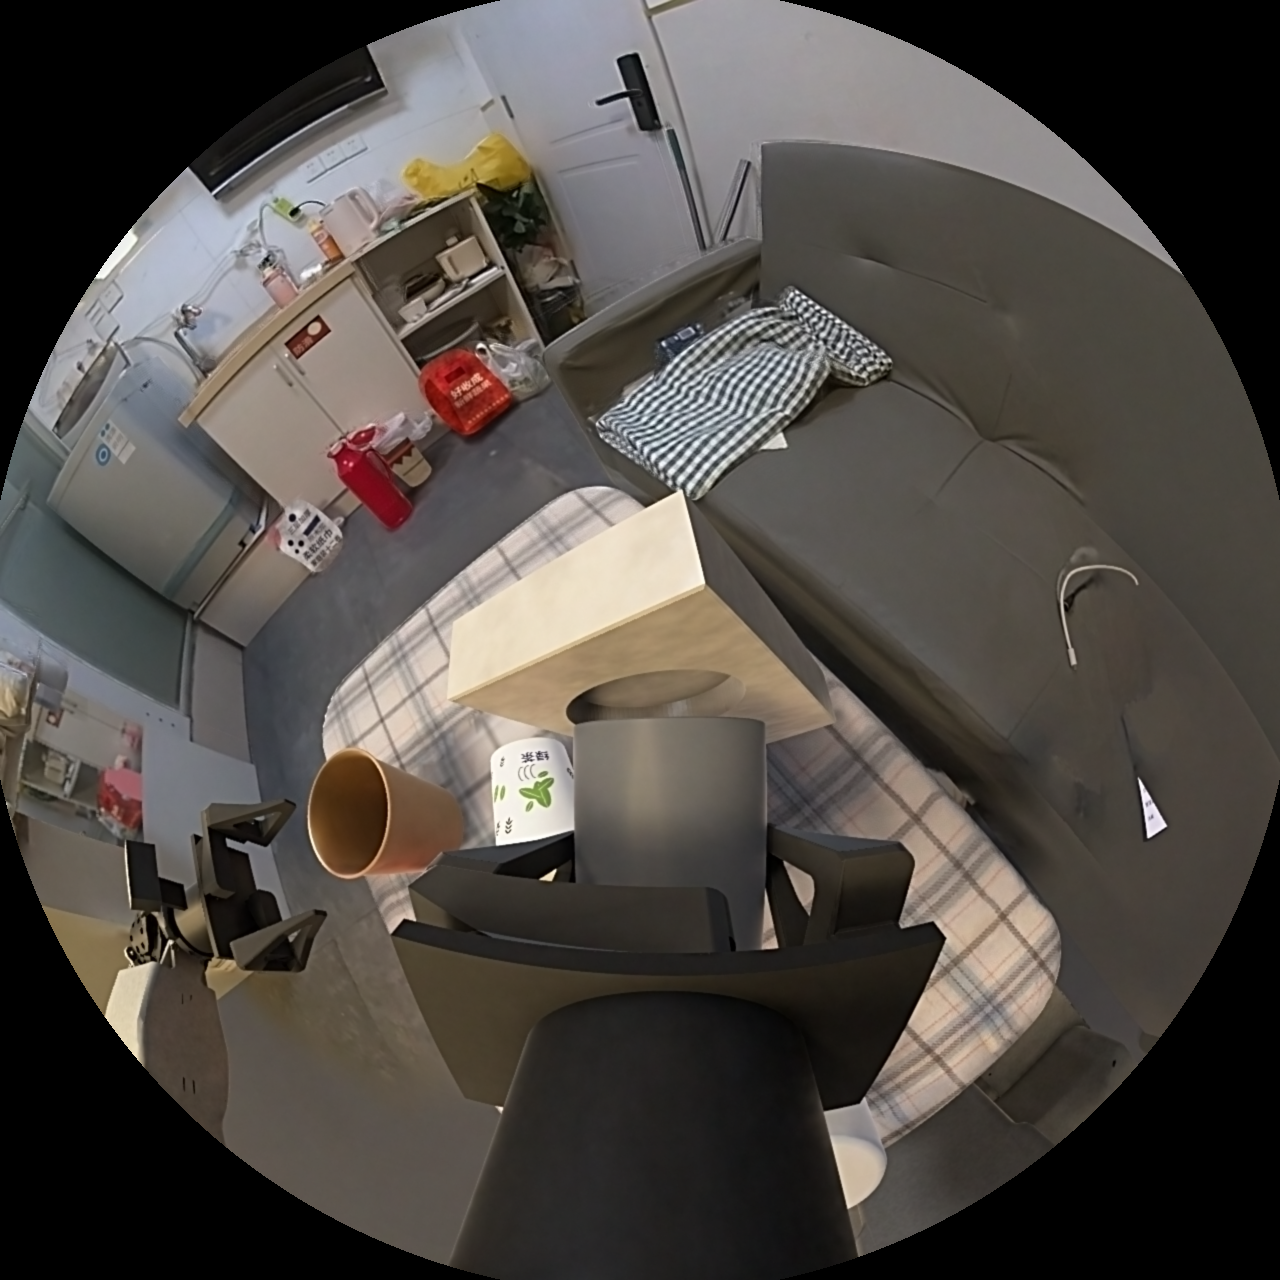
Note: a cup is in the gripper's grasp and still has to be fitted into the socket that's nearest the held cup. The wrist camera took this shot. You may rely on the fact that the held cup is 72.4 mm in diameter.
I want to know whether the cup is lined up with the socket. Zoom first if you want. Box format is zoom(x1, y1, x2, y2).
zoom(450, 470, 830, 850)
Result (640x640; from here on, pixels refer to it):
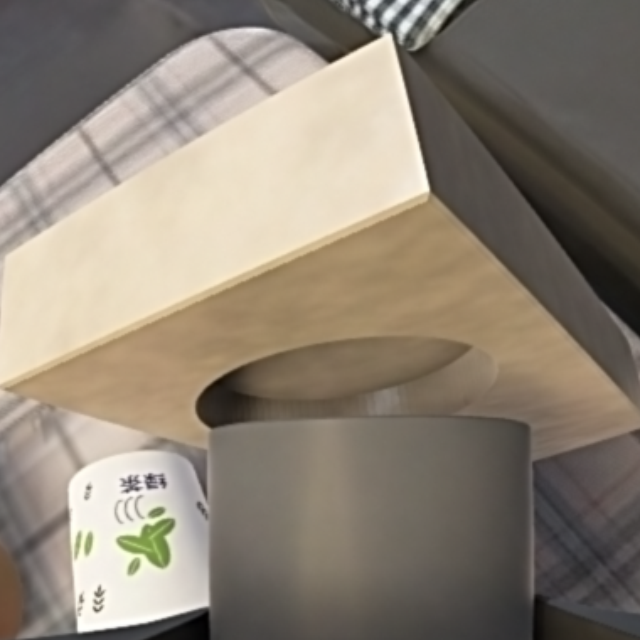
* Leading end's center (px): [369, 434]
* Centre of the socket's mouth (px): [347, 400]
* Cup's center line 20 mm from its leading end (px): [370, 522]
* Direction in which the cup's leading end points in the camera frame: [-0.01, -0.96, 0.29]
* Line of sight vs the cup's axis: 85°
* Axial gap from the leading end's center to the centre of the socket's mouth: 11 mm
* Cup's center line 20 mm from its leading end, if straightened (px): [381, 520]
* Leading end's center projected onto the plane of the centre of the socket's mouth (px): [362, 386]
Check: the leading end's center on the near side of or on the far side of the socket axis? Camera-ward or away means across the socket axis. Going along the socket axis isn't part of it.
Near side
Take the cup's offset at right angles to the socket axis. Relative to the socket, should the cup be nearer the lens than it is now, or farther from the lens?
Farther
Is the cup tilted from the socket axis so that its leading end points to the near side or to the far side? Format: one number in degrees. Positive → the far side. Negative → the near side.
-11
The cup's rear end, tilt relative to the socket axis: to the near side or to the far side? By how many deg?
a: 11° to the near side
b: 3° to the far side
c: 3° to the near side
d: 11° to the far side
d
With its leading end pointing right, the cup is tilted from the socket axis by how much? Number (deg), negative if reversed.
+7
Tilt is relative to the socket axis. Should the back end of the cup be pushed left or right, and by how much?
Right, 7°
